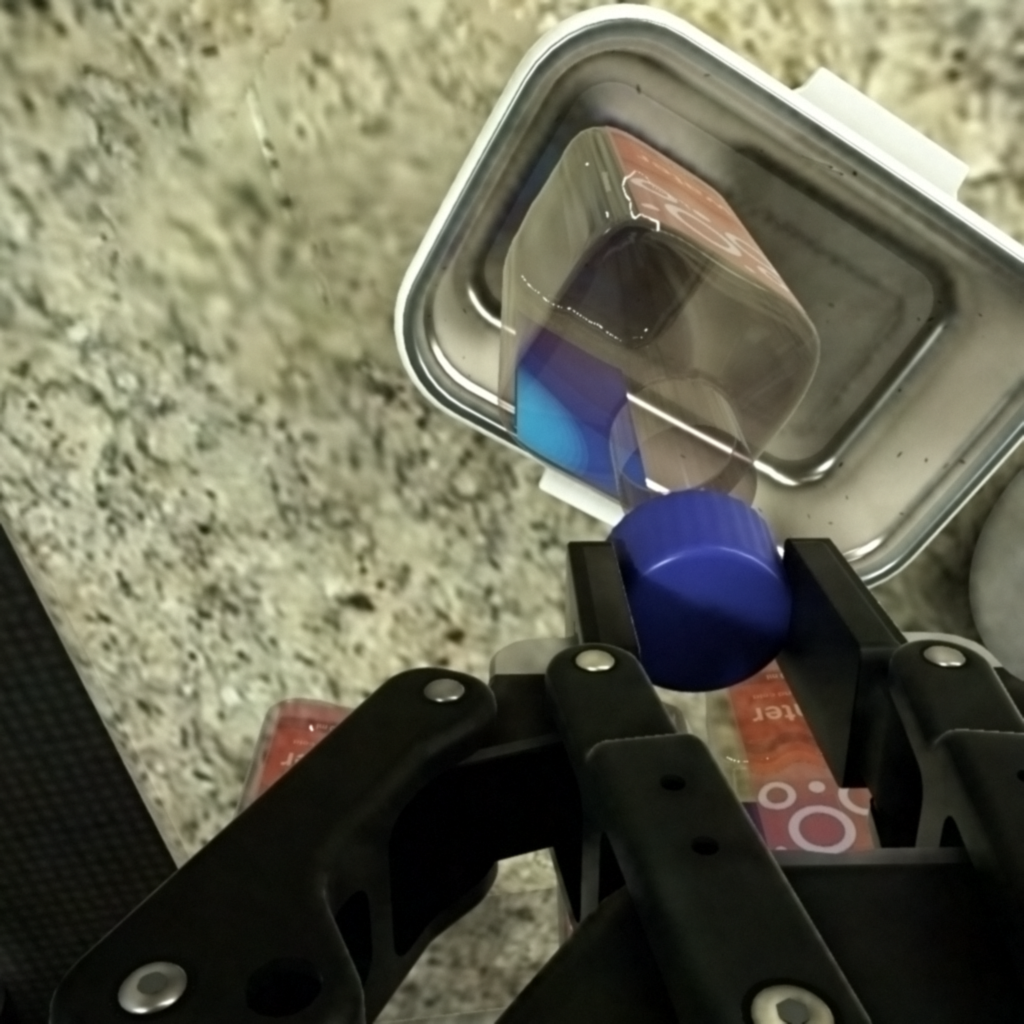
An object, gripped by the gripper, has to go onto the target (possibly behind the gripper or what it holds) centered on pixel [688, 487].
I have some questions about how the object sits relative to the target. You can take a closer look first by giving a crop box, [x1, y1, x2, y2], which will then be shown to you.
[490, 380, 790, 680]
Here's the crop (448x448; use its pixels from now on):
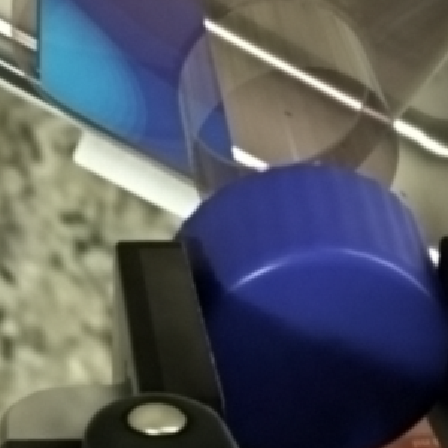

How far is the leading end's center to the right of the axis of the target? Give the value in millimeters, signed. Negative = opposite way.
-3.8

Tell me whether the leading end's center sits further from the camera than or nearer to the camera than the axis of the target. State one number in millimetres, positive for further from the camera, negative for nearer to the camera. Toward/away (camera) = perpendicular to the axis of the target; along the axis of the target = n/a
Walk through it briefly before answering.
Leading end at [294, 278], target at [295, 160]
Gap along the axis ≈ 17.3 mm
Pushed straight on, it lands at [275, 204]
Its miss has a component of 36.4 px further from the camera
Scale that way ≈ 6.93 px/mm
Offset = 36.4 / 6.93 = 5.3 mm
So: 5.3

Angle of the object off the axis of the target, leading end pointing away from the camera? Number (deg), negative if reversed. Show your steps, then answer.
If it were straight, the object would be seen about 34° from end-on
It's seen about 36° from end-on
Its rear end leans 36 - 34 = 2° further from the camera, so its leading end points nearer to the camera
So: -2
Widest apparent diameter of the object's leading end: 269 px
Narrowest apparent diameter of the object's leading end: 216 px
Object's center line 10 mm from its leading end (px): [307, 330]
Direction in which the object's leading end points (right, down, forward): [-0.01, -0.52, 0.85]
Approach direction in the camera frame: [0.01, -0.50, 0.87]
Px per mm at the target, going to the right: 8.2
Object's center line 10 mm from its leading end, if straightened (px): [307, 327]
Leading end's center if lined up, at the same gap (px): [316, 233]
